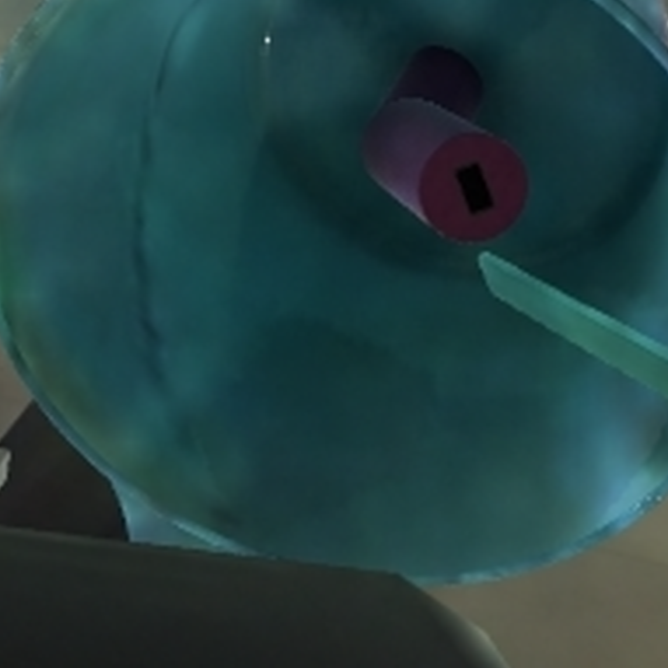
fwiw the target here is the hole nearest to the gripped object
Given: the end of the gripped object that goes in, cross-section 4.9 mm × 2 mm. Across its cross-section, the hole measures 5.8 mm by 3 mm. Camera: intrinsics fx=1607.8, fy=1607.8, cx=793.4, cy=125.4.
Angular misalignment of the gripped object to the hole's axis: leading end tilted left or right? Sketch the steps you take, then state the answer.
Leading end at [488, 272]
30 mm back along its center line: [611, 334]
If it were straight, that would be at [578, 345]
The difference has a component of 33.8 px right
At about 10.73 px/mm, that's 33.8 / 10.73 = 3.2 mm
Its back end leans asin(3.2 / 30) = 6° that way, so its leading end points left
Answer: Left
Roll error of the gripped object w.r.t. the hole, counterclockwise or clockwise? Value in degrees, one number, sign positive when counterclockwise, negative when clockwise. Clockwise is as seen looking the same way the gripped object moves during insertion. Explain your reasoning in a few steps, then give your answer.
Across its leading end, its midline runs from [483, 274] to [493, 269]
Matched to the hole, that would run from [483, 274] to [494, 269]
So it's rolled about 1° counterclockwise
Answer: +1
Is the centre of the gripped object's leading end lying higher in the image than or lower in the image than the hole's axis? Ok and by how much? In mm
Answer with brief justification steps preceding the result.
Leading end at [488, 272], hole at [474, 188]
Gap along the axis ≈ 30.5 mm
Pushed straight in, it lands at [422, 218]
Its miss has a component of 25.2 px down in the image
Scale that way ≈ 7.96 px/mm
Offset = 25.2 / 7.96 = 3.2 mm
Answer: Lower, 3.2 mm
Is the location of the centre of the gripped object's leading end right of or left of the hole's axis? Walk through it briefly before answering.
Leading end at [488, 272], hole at [474, 188]
Gap along the axis ≈ 30.5 mm
Pushed straight in, it lands at [422, 218]
Its miss has a component of 53.6 px left
Scale that way ≈ 8.07 px/mm
Offset = 53.6 / 8.07 = 6.6 mm
Answer: Left
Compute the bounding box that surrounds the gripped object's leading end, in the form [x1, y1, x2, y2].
[476, 250, 500, 293]
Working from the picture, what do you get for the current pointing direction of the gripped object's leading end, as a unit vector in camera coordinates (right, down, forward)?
[-0.53, -0.11, 0.84]
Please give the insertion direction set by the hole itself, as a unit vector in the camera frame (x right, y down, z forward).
[-0.44, -0.14, 0.89]
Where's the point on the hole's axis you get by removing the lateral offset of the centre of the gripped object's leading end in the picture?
[548, 236]
